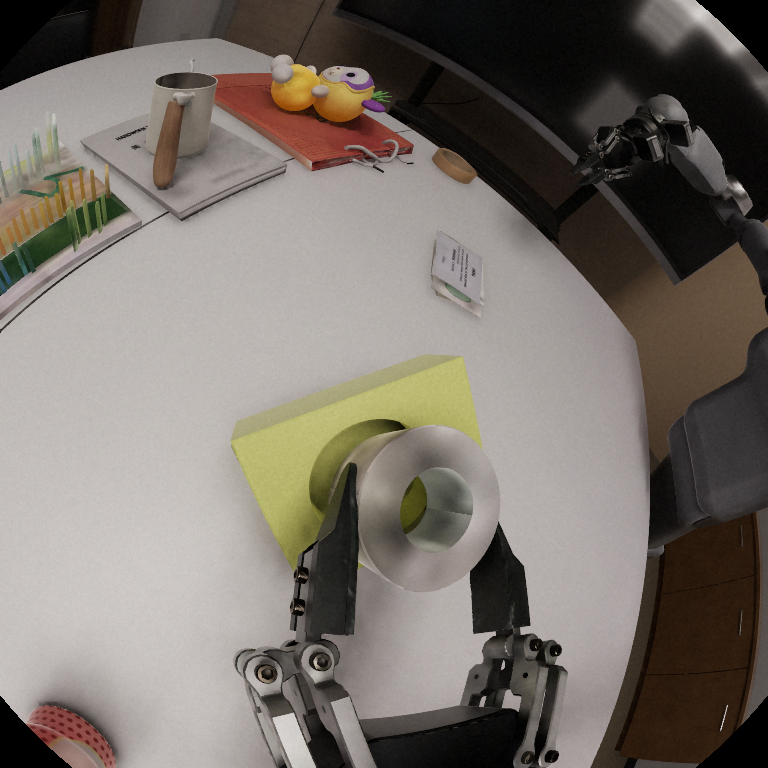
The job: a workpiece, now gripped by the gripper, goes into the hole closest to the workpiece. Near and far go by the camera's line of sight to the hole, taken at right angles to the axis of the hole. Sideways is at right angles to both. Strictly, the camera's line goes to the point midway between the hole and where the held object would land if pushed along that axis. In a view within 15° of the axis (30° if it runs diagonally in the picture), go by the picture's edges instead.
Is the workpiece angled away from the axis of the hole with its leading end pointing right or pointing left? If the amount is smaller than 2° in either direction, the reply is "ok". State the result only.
left
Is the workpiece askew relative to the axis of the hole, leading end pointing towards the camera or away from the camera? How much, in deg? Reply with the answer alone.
10° away
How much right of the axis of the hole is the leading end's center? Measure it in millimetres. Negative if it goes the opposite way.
1.2
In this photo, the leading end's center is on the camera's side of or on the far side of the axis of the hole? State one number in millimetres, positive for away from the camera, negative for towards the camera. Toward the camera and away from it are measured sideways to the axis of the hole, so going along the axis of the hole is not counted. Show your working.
Leading end at [396, 502], hole at [376, 484]
Gap along the axis ≈ 15.4 mm
Pushed straight in, it lands at [384, 489]
Its miss has a component of 9.3 px away from the camera
Scale that way ≈ 1.79 px/mm
Offset = 9.3 / 1.79 = 5.2 mm
=> 5.2
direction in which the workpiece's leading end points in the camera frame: [-0.44, 0.21, 0.88]
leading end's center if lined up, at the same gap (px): [387, 497]
